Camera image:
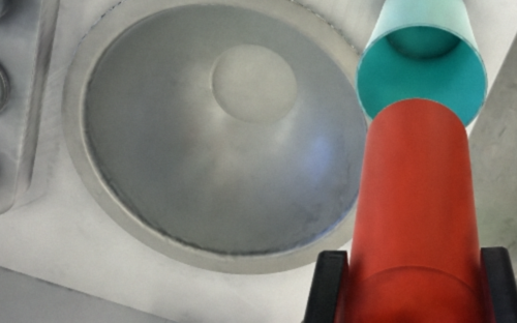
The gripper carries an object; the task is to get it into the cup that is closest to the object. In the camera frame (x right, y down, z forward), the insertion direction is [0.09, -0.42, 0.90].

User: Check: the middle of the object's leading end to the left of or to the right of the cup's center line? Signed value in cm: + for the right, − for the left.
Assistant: -0.04
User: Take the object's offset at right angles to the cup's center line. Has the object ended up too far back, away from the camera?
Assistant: Yes
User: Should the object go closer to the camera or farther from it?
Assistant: Closer
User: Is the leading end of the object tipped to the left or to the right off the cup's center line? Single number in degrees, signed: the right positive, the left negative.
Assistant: -1
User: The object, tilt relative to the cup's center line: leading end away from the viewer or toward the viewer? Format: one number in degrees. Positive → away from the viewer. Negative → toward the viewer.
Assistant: -2
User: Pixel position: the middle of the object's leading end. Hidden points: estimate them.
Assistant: (416, 140)
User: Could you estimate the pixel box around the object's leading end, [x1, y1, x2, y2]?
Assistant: [366, 96, 467, 182]
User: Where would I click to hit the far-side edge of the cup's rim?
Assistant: (417, 140)
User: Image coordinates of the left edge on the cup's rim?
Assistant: (357, 82)
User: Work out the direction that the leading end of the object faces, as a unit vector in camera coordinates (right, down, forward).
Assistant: [0.07, -0.45, 0.89]
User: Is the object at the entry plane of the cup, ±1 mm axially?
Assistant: no
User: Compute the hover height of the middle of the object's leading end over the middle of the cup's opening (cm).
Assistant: 2.81 cm
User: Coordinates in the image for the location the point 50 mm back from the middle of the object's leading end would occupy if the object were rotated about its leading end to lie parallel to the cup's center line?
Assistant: (412, 230)
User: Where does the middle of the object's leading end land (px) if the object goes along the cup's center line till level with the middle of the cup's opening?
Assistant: (418, 102)
